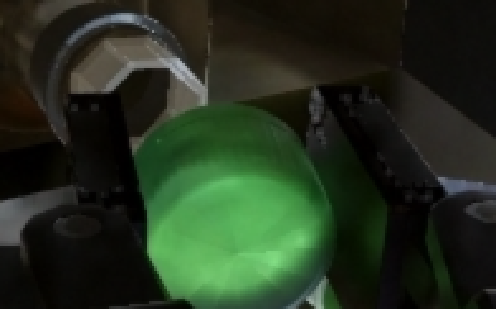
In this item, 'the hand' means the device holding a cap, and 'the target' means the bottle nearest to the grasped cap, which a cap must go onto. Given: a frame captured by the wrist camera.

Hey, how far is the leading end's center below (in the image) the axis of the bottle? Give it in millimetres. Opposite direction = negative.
-1.4
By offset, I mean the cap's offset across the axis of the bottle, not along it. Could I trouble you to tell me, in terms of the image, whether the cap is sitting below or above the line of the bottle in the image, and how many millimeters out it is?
Above, 1.4 mm
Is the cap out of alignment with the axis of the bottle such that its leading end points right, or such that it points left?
Right
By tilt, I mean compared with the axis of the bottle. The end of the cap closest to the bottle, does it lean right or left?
It leans right.
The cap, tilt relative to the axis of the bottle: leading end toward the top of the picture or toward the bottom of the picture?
Up
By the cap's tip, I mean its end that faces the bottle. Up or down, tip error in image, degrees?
Up 7°
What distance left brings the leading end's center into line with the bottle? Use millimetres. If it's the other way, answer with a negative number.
-3.4
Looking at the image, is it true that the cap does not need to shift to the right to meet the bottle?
No
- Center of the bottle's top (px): [150, 117]
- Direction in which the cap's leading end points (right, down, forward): [-0.02, -0.53, 0.85]
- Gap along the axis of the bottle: 34.0 mm
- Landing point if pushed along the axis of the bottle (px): [131, 111]
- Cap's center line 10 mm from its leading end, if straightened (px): [248, 216]
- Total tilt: 16°
